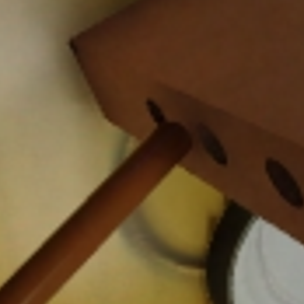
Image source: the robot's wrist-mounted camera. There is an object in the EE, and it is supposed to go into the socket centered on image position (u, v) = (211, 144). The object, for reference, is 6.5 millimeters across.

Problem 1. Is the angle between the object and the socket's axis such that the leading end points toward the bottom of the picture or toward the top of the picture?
Up

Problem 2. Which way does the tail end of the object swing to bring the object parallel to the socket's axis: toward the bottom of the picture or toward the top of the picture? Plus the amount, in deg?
Up, 13°

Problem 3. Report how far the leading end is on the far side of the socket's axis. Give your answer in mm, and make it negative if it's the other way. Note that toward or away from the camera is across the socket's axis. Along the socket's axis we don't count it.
7

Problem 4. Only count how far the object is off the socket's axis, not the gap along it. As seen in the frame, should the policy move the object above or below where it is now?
Below

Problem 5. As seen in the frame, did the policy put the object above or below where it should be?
Above

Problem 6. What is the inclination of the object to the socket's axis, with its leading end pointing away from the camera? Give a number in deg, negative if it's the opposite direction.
15

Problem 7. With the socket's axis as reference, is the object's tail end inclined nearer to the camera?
Yes
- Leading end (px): [178, 133]
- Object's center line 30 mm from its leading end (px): [57, 260]
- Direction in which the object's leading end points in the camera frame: [0.68, -0.61, 0.41]
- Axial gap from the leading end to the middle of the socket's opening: 2 mm
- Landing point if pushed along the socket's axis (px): [186, 128]
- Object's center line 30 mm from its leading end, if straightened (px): [21, 227]
